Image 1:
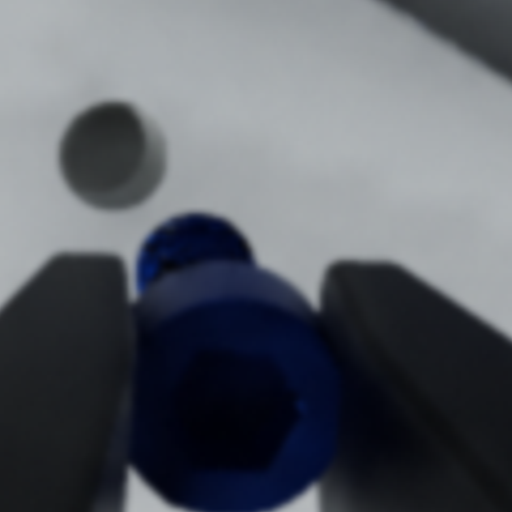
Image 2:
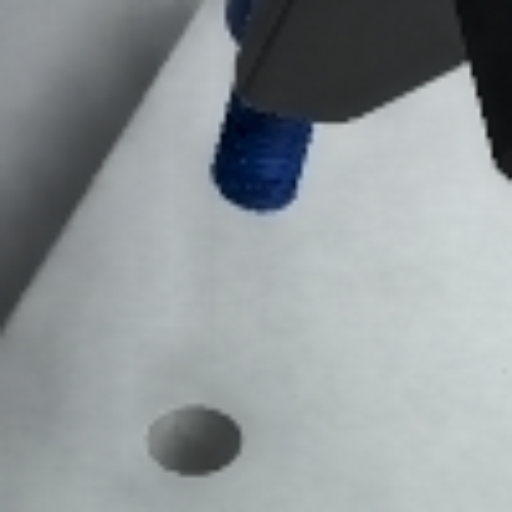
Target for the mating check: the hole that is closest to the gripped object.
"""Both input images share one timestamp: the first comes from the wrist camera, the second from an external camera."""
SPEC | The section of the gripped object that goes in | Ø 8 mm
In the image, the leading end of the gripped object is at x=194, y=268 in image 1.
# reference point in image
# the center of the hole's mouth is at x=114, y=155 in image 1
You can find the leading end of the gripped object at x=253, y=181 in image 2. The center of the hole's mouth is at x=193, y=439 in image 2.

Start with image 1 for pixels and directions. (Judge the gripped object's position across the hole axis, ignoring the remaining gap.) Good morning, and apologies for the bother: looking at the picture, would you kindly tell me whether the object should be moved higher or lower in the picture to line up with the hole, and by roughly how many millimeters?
Higher, by 5.3 mm

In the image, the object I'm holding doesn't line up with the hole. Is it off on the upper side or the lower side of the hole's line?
lower

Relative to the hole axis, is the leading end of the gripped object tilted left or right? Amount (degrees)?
5° right

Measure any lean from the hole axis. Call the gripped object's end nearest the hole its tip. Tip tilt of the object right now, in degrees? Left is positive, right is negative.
-5°

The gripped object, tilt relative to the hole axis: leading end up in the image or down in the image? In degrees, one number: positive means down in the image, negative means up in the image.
-8

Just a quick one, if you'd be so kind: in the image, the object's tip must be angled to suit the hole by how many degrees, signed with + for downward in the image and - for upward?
+8°

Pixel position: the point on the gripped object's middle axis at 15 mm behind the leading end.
x=212, y=335

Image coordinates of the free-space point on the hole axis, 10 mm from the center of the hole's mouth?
x=129, y=164

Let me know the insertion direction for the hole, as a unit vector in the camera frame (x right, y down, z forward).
[-0.08, -0.08, 0.99]

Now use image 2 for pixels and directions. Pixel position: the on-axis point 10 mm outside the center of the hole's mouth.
x=195, y=366

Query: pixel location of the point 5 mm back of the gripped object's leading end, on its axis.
x=263, y=144

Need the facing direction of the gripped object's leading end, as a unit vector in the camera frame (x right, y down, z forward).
[-0.27, 0.66, 0.70]

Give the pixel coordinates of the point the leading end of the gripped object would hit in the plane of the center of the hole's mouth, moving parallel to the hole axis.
x=244, y=420

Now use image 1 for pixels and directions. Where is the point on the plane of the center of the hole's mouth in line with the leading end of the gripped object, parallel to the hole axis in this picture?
x=134, y=218
